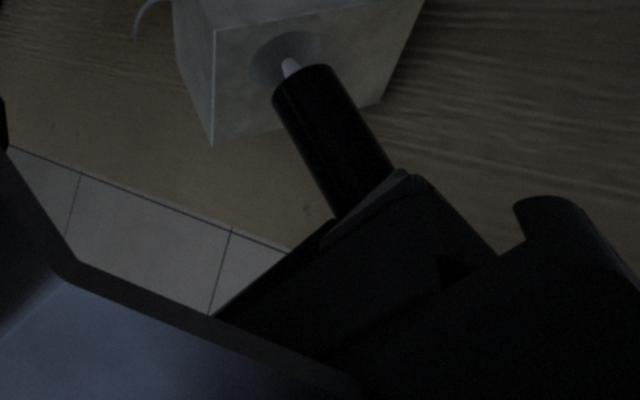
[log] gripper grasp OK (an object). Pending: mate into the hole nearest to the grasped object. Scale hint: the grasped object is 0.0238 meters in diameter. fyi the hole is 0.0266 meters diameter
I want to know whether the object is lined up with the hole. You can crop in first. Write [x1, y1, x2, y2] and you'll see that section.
[180, 10, 440, 270]
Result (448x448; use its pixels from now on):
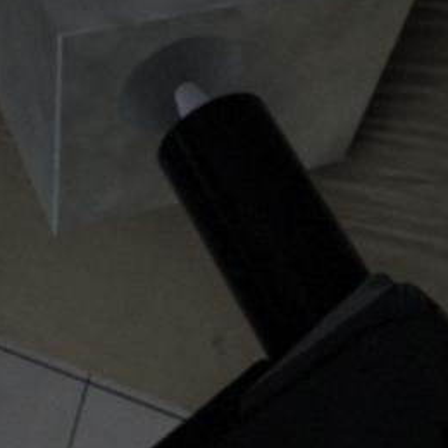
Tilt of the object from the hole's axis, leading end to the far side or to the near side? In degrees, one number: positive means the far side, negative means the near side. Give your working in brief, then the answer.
If it were straight, the object would be seen about 54° from end-on
It's seen about 57° from end-on
Its rear end leans 57 - 54 = 3° to the far side, so its leading end points to the near side
So: -3
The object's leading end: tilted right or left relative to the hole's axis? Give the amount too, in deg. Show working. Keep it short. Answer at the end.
Leading end at (184, 90)
50 mm back along its center line: (308, 297)
If it were straight, that would be at (293, 299)
The difference has a component of 14.4 px right
At about 5.61 px/mm, that's 14.4 / 5.61 = 2.6 mm
Its rear end leans asin(2.6 / 50) = 3° that way, so its leading end points left
So: Left, 3°
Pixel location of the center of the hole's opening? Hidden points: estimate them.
(182, 86)
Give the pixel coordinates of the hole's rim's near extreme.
(162, 47)
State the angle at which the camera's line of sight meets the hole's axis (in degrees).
54°
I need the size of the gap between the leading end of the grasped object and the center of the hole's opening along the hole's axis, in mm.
1.2 mm
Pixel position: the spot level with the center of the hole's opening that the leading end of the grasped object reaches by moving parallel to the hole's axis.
(182, 86)
